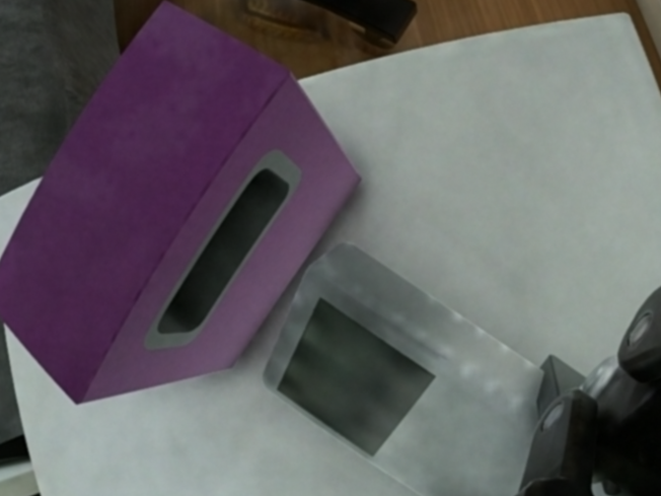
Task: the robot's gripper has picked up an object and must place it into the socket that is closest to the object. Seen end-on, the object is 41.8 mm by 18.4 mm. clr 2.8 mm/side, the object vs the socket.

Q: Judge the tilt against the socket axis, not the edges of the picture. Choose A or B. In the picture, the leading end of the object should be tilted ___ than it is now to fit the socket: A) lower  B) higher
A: B
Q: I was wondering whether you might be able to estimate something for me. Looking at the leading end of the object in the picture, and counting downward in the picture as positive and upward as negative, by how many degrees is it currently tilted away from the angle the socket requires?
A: +1.5°
